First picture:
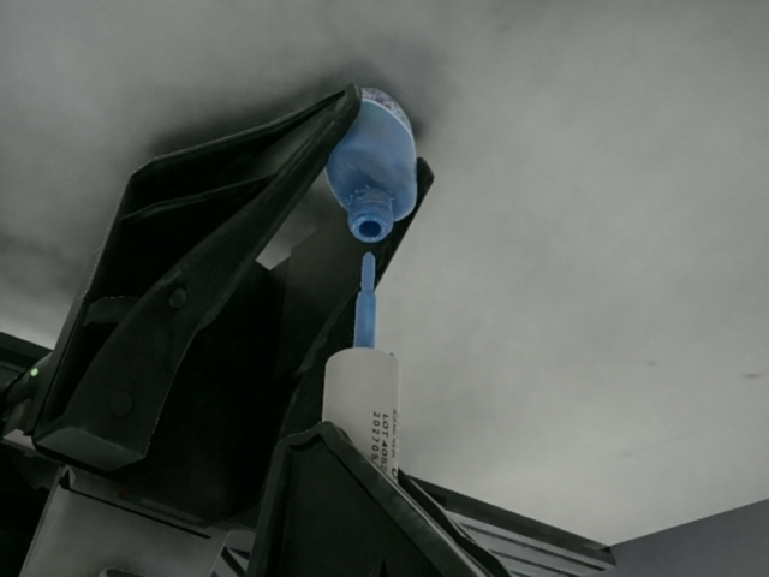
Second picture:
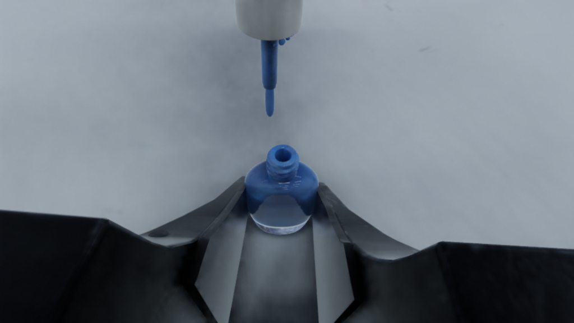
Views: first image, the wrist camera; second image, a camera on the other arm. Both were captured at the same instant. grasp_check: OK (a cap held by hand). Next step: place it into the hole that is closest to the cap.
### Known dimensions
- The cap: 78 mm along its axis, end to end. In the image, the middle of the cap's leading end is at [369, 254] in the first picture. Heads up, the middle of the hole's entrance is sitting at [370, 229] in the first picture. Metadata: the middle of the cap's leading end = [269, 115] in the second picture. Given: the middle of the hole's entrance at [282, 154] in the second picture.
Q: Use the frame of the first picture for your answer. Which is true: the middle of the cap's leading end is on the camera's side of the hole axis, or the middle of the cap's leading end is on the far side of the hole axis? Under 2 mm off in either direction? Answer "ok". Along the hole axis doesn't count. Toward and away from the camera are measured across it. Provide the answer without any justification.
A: camera's side
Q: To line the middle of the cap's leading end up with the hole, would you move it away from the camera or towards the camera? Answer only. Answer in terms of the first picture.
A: away
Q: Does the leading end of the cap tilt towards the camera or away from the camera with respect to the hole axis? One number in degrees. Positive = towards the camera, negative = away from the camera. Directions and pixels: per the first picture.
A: 1
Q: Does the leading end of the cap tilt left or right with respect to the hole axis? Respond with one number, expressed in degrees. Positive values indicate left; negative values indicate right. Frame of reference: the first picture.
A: -1
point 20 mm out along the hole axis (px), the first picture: [368, 283]
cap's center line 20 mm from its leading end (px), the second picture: [269, 67]
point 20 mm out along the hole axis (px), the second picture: [285, 118]
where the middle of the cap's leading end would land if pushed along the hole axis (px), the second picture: [269, 144]
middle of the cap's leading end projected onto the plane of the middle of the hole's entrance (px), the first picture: [370, 210]
